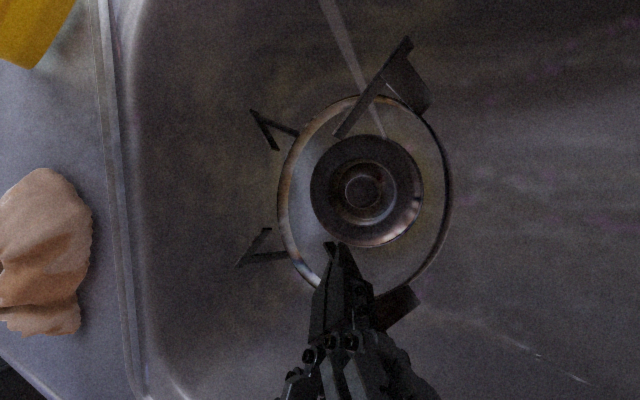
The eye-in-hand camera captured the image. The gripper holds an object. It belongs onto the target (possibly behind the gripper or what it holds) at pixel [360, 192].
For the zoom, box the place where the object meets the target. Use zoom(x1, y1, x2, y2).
zoom(130, 0, 490, 360)
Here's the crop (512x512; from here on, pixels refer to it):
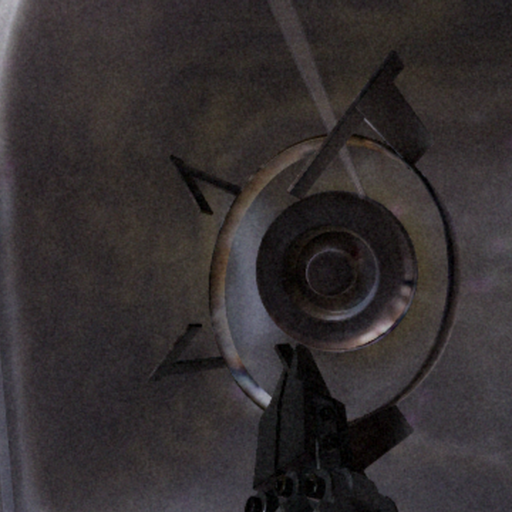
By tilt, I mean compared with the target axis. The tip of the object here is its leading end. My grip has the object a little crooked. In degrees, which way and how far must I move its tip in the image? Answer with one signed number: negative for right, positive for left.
21°
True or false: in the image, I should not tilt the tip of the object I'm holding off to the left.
False
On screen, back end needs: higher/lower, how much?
Lower, 10°
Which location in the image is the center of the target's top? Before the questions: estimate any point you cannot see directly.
(327,273)
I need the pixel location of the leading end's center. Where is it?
(307,280)
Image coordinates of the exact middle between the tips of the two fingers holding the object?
(296,345)
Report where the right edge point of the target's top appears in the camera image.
(396,275)
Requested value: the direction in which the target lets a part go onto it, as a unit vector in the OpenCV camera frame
[0.38, -0.11, 0.92]
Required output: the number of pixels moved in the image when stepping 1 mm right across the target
1.1
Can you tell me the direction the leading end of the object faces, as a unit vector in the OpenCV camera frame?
[0.68, 0.09, 0.73]
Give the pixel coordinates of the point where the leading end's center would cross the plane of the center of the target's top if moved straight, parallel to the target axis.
(327,273)
